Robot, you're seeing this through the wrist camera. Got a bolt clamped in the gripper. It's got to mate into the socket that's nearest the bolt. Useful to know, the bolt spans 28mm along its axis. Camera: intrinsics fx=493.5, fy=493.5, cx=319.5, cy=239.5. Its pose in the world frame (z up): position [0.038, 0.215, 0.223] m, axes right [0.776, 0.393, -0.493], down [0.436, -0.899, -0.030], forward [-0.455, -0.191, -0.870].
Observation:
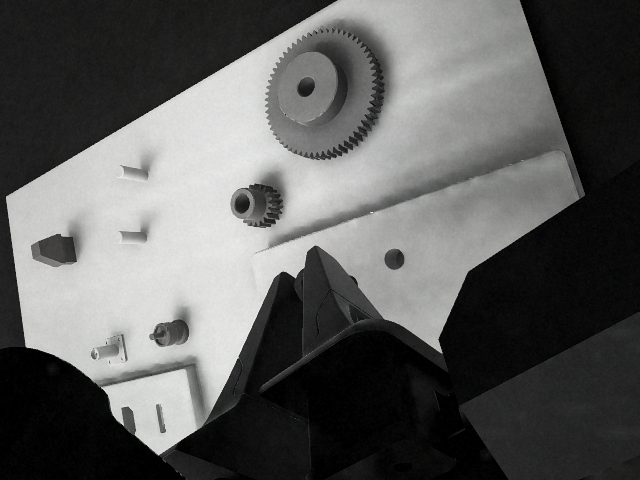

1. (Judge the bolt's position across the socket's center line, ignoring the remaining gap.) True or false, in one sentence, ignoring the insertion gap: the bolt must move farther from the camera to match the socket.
False, it must not move farther from the camera.
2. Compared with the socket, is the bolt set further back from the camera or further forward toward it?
Further back
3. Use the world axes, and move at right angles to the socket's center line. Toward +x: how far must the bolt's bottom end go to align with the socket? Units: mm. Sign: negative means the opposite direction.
+0.6
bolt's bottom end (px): (348, 285)
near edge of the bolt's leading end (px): (358, 285)
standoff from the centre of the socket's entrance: 33.4 mm
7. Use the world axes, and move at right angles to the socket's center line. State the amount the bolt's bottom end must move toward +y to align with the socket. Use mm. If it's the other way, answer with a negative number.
+11.5
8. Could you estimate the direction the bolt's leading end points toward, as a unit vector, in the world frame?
[0.03, -0.05, -1.00]
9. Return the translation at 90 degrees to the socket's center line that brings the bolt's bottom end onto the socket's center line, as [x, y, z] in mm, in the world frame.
[0.6, 11.5, 0.0]
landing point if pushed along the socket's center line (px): (382, 281)
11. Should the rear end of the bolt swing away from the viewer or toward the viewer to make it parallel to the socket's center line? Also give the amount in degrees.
Can't tell exactly from this view: somewhere between 13.0° toward and 22.0° away. A closer look or another angle would help.
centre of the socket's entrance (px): (394, 259)
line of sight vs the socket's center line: 21.0°
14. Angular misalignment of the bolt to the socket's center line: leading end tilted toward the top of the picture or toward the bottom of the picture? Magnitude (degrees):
Unclear from this view: somewhere between 17.0° up and 18.0° down. I'd look again from closer, or from another side.
